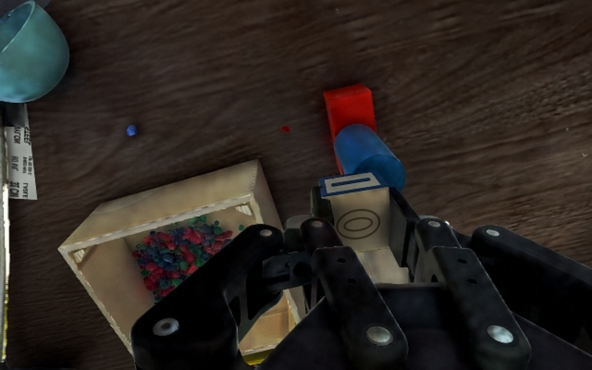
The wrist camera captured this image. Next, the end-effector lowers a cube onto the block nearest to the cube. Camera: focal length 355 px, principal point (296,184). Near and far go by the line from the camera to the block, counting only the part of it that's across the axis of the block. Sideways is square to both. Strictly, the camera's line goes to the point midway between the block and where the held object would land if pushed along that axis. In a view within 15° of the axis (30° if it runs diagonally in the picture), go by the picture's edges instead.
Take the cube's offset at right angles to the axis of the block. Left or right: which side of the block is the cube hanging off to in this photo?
left

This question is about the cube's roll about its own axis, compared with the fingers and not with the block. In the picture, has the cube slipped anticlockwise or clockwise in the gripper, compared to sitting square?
anticlockwise

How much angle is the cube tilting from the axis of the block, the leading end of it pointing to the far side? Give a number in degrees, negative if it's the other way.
+7

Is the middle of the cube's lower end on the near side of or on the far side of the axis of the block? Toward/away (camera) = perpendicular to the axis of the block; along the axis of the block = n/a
far side

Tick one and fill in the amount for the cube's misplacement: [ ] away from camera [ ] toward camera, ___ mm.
Away from camera, 1 mm
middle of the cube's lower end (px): (349,201)
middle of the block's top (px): (378,181)
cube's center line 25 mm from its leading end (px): (358,220)
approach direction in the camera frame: [-0.05, -0.42, 0.90]
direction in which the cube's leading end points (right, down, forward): [-0.02, -0.30, 0.95]
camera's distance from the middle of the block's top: 19.1 cm
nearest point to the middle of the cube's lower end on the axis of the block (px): (380,184)
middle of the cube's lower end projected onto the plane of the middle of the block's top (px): (348,197)
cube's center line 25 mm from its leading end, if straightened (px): (359,227)
